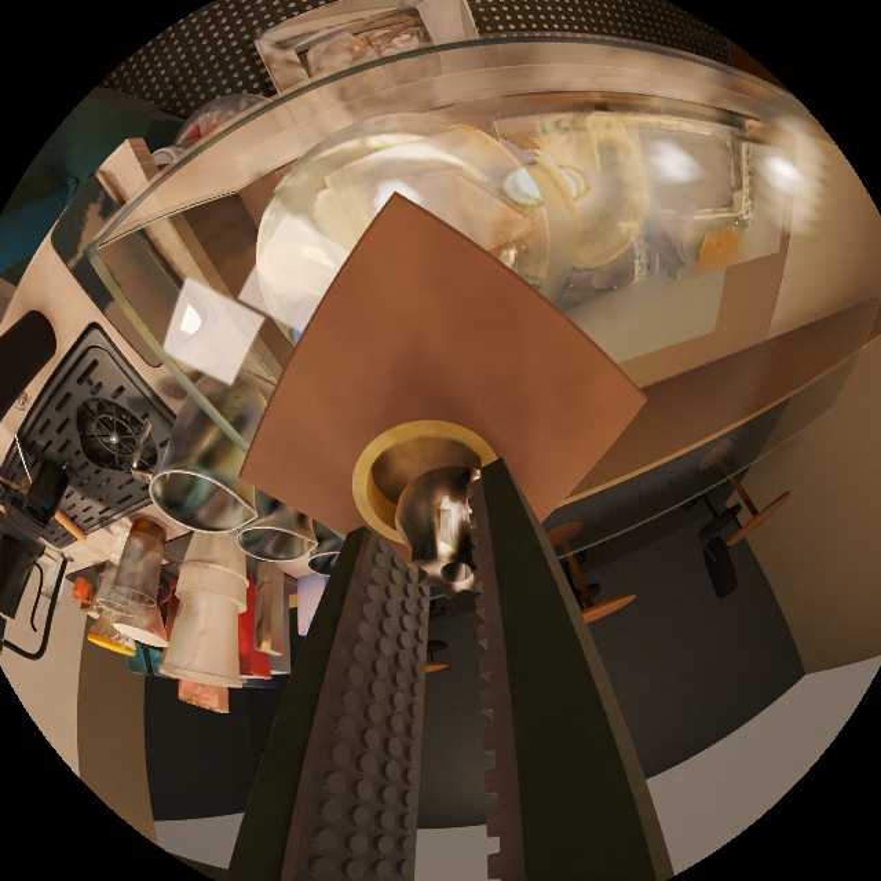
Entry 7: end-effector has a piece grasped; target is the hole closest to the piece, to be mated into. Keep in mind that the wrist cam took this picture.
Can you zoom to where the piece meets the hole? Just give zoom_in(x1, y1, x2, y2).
zoom_in(310, 290, 640, 620)
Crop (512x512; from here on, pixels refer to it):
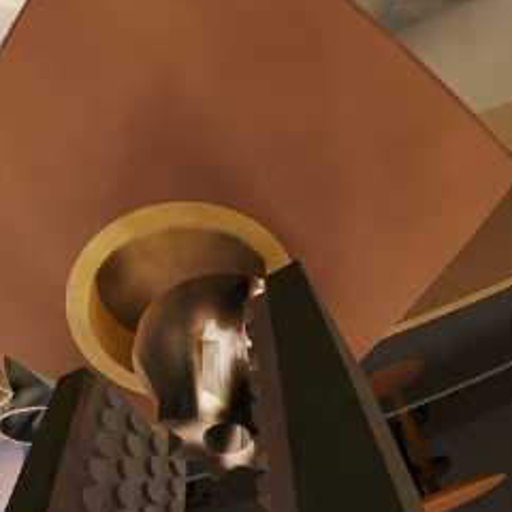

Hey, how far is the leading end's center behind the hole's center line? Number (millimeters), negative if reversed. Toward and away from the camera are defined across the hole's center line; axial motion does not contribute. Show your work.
Leading end at [224, 350], hole at [183, 312]
Gap along the axis ≈ 4.2 mm
Pushed straight in, it lands at [221, 334]
Its miss has a component of 27.1 px away from the viewer
Scale that way ≈ 5.27 px/mm
Offset = 27.1 / 5.27 = 5.1 mm
Answer: 5.1

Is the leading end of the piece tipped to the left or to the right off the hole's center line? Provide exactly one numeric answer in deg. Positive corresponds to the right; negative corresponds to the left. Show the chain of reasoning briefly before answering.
Leading end at [224, 350]
10 mm back along its center line: [225, 395]
If it were straight, that would be at [232, 395]
The difference has a component of 7.0 px to the left
At about 7.37 px/mm, that's 7.0 / 7.37 = 0.9 mm
Its tail end leans asin(0.9 / 10) = 5° that way, so its leading end points to the right
Answer: 5

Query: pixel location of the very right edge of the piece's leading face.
[313, 343]

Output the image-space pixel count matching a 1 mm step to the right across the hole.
6.6

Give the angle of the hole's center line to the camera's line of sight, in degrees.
34°

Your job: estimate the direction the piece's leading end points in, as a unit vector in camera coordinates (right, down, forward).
[0.02, -0.43, 0.90]

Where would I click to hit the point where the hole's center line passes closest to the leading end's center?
[184, 328]
